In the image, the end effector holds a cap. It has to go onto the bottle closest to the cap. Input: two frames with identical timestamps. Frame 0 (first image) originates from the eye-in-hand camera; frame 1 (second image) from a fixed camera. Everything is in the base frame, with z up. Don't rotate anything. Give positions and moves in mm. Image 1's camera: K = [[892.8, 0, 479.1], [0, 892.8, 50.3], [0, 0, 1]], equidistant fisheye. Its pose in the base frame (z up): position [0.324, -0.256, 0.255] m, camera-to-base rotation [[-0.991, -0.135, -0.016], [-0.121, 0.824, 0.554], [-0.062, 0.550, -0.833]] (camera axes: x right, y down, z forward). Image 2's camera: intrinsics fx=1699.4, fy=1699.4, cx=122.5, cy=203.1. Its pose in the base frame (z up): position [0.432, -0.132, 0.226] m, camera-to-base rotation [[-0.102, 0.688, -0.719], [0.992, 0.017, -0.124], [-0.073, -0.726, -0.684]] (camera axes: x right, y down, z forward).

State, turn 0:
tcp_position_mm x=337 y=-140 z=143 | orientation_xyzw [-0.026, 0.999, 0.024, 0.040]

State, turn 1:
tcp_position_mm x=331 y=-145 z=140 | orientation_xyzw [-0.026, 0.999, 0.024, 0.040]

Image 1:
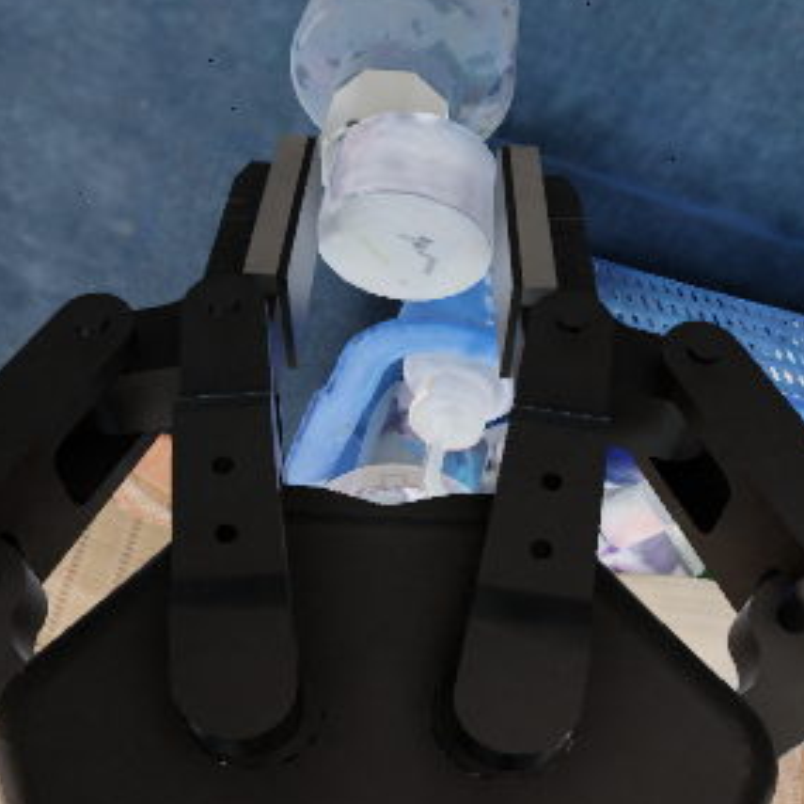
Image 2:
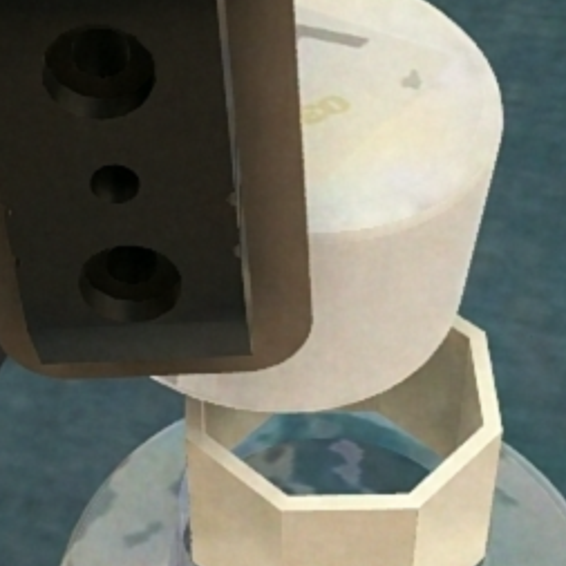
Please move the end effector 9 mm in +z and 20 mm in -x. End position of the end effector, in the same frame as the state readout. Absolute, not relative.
x=311 y=-145 z=149
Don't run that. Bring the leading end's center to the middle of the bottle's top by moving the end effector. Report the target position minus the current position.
x=8 y=6 z=-5
